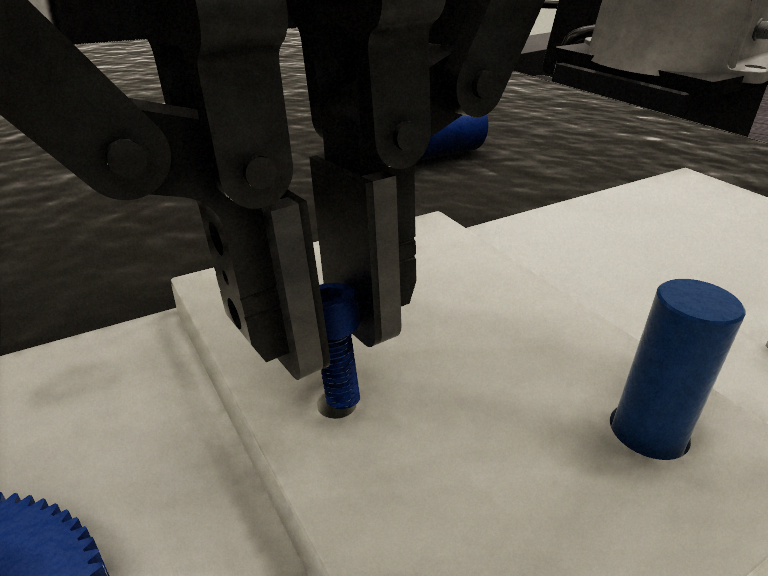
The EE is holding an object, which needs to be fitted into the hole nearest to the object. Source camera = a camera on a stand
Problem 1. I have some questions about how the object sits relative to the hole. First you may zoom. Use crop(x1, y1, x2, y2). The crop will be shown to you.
crop(200, 240, 420, 460)
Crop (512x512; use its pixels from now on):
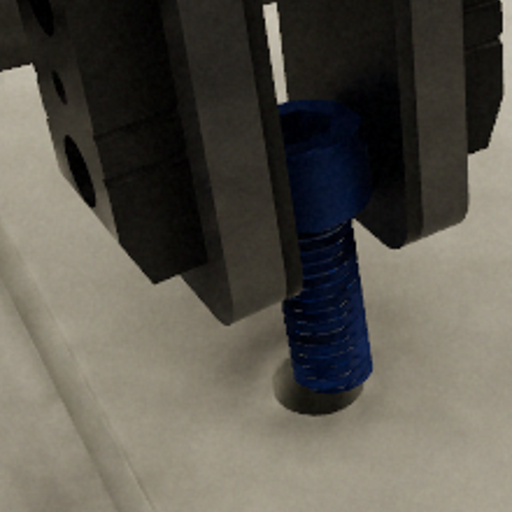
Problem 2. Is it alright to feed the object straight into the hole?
No. Swing the object's top 6° to the right and 9° nearer to the camera, pivoting on its leading end. Move the object 1.6 mm to the left and 3.3 mm further from the camera. Then push it straight in.
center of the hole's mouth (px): [317, 380]
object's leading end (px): [333, 371]
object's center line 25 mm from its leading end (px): [297, 140]
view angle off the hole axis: 46°
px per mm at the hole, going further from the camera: 7.1
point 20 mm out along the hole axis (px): [311, 223]
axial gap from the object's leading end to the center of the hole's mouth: 4.3 mm
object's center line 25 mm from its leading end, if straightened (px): [328, 161]
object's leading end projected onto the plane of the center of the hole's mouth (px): [334, 403]
